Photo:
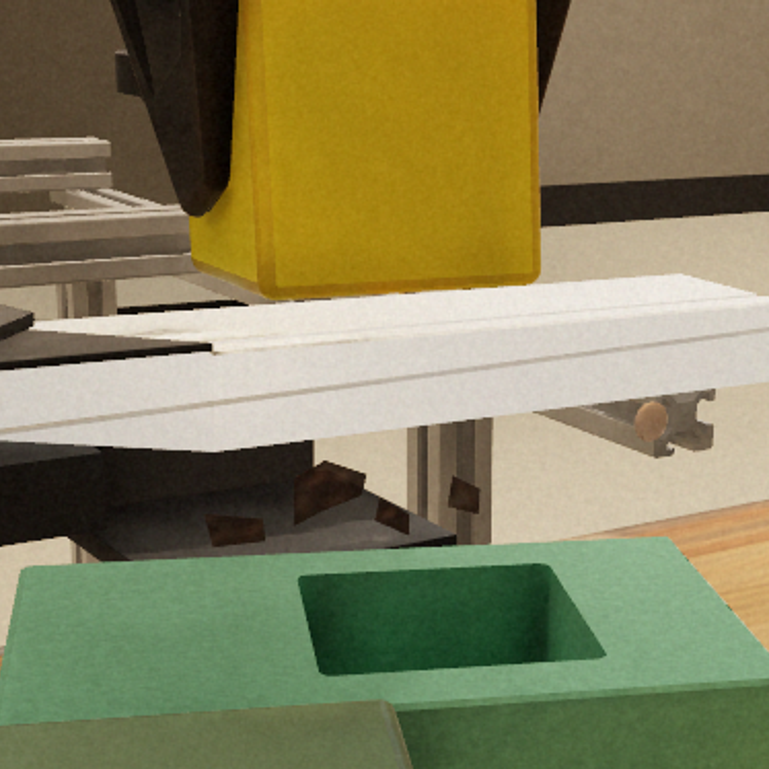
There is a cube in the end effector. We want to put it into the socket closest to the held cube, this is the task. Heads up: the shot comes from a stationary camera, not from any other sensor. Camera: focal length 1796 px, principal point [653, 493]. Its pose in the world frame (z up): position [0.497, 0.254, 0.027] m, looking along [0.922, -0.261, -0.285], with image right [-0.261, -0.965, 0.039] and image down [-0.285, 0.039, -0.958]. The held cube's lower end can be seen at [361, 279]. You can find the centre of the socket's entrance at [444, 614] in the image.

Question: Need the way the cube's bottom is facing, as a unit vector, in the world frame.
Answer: [-0.07, -0.03, -1.00]
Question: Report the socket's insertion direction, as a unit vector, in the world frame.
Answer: [0.00, 0.00, -1.00]
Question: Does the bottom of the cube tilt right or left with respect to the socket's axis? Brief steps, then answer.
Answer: Bottom at [361, 279]
20 mm back along its center line: [352, 80]
If it were straight, that would be at [359, 81]
The difference has a component of 7.1 px left
At about 10.07 px/mm, that's 7.1 / 10.07 = 0.7 mm
Its top leans asin(0.7 / 20) = 2° that way, so its bottom points right
Answer: right
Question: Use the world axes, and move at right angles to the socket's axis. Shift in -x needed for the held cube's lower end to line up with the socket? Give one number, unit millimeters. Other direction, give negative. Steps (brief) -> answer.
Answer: Move right ≈ 8.9 mm, along [-0.13, -0.99, 0.00]
Move away from the camera ≈ 6.5 mm, along [0.99, -0.13, 0.00]
x: 8.9 × -0.13 + 6.5 × 0.99 = 5.3 mm
Answer: -5.3
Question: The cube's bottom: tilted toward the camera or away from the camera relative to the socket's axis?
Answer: toward
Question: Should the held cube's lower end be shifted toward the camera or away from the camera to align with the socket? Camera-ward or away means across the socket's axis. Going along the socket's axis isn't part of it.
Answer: away
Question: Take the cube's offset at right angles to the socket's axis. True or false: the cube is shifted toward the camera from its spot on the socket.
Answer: True
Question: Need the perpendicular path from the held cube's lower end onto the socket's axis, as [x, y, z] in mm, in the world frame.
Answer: [5.3, -9.7, 0.0]
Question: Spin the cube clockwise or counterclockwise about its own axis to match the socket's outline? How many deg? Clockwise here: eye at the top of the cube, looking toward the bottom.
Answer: 12° clockwise
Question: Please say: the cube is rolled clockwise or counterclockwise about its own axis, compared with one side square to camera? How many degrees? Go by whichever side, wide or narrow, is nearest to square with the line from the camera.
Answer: 18° counterclockwise
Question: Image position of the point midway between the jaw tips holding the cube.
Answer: [365, 193]
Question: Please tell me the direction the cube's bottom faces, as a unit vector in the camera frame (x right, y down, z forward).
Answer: [0.01, 0.97, 0.23]
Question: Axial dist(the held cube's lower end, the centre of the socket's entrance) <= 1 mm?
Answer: no
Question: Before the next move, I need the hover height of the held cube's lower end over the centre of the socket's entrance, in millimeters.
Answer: 39.5
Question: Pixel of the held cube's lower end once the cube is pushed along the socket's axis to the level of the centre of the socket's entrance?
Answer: [364, 636]
